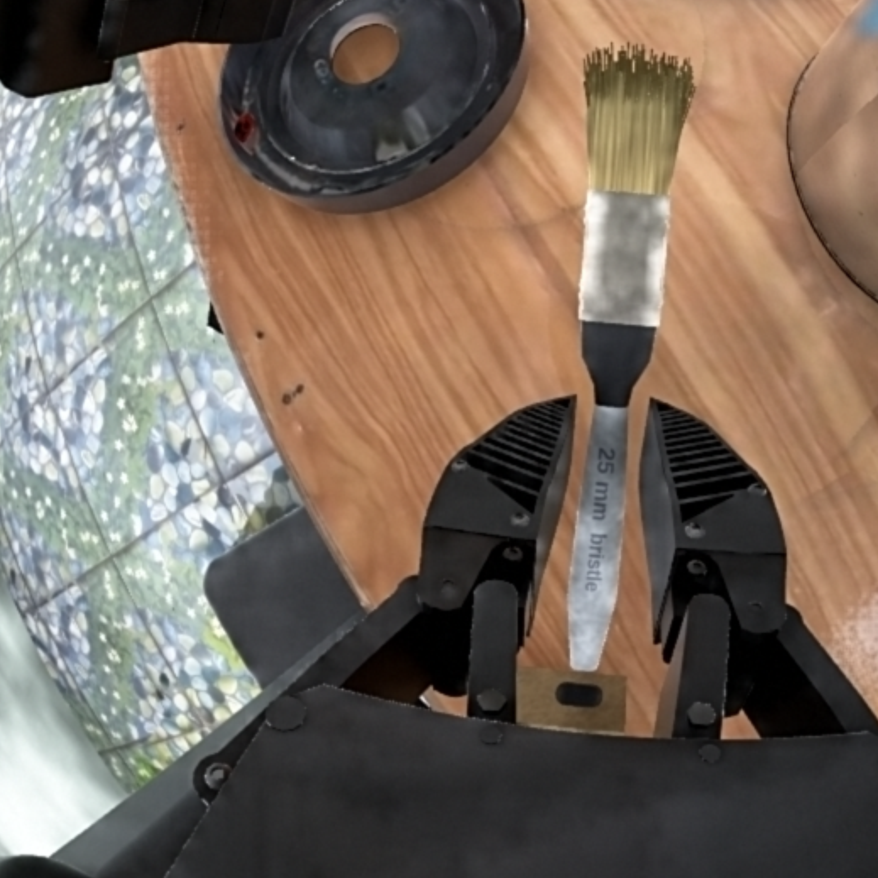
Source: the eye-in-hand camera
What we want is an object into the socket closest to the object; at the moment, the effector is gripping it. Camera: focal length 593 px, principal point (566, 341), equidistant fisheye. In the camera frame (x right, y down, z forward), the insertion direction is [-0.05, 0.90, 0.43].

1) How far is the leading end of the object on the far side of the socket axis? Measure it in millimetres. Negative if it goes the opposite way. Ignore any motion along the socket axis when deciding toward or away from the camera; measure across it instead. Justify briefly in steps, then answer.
Leading end at (583, 664), socket at (579, 694)
Gap along the axis ≈ 20.3 mm
Pushed straight in, it lands at (580, 693)
Its miss has a component of 1.0 px further from the camera
Scale that way ≈ 2.25 px/mm
Offset = 1.0 / 2.25 = 0.4 mm
Answer: 0.4
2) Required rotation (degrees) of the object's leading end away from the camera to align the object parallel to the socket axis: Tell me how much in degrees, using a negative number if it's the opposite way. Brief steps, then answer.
If it were straight, the object would be seen about 33° from end-on
It's seen about 48° from end-on
Its back end leans 48 - 33 = 15° further from the camera, so its leading end points nearer to the camera
Answer: 15
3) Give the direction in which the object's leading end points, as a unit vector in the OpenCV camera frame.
[-0.07, 0.98, 0.19]
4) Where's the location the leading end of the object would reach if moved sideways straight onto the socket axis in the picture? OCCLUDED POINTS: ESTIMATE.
(582, 665)
